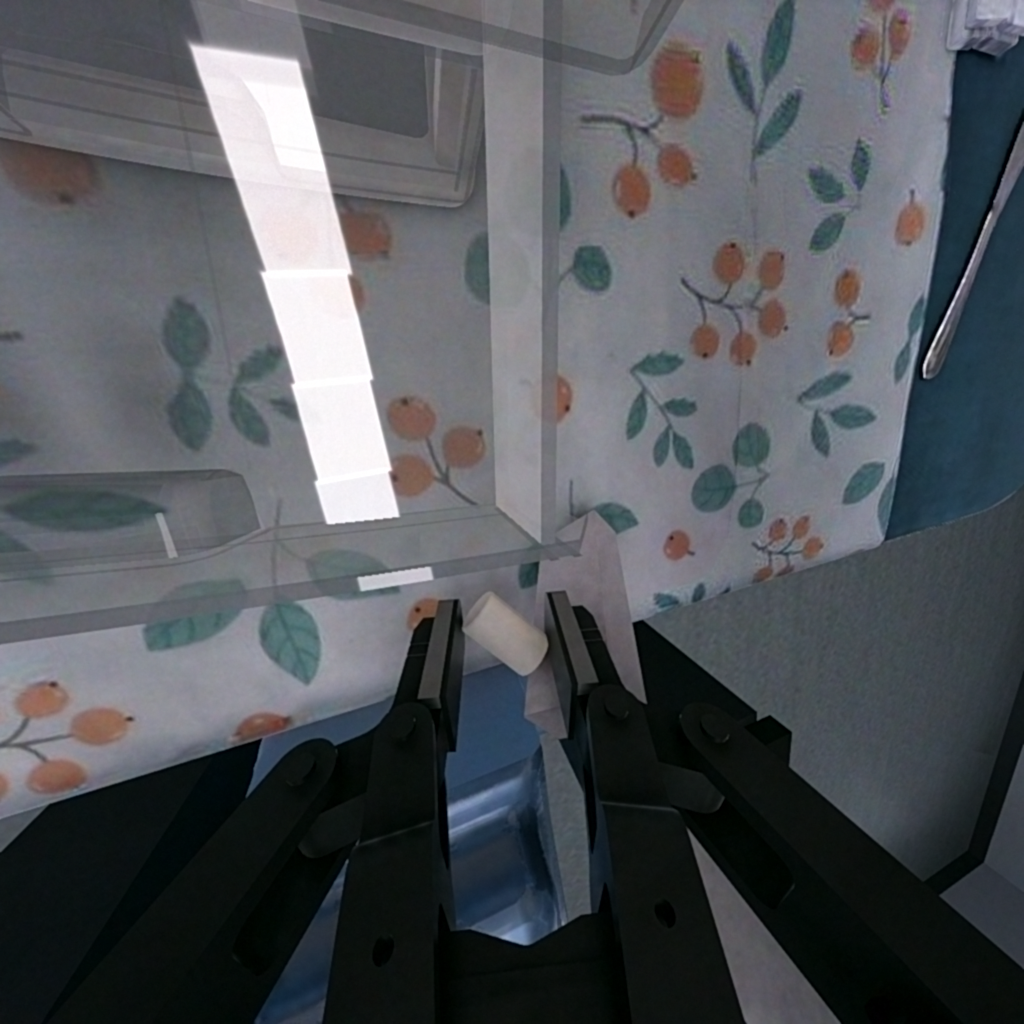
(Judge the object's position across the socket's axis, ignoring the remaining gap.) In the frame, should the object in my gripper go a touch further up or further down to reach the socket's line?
up
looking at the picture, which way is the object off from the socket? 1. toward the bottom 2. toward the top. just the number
1
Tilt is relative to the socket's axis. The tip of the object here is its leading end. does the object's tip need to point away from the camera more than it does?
yes
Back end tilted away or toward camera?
away
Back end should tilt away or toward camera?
toward
